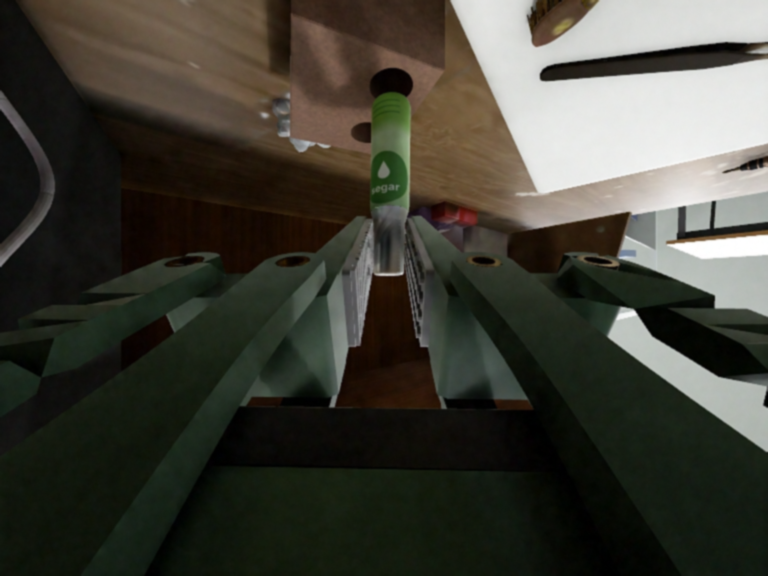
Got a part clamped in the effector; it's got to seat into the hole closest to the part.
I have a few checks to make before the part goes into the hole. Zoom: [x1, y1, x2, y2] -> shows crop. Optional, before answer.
[280, 0, 550, 270]
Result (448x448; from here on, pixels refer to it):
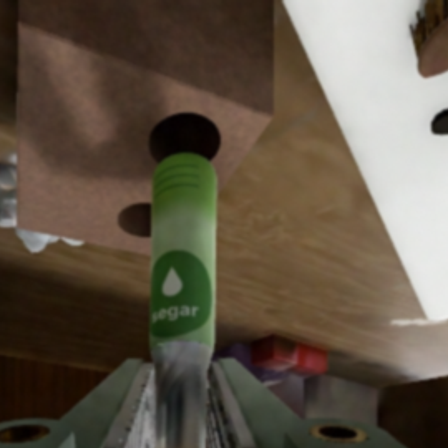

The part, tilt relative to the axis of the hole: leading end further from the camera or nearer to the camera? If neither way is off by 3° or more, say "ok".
ok

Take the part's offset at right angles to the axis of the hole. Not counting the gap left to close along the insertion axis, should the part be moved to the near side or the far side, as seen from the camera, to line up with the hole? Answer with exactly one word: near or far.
near

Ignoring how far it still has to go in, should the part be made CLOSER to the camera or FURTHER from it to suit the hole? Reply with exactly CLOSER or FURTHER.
CLOSER

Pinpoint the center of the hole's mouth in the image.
x=184, y=144

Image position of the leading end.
x=184, y=175

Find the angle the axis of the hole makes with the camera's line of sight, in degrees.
50.9°

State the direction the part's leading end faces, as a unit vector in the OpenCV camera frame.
[0.00, -1.00, 0.02]

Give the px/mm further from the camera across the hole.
2.8

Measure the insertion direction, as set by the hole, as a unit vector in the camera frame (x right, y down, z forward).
[0.00, -1.00, 0.00]

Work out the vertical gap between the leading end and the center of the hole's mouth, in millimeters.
7.1 mm

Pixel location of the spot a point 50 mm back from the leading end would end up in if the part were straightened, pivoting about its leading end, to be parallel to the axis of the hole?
x=183, y=342

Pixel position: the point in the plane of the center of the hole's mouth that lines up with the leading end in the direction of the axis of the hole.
x=184, y=151
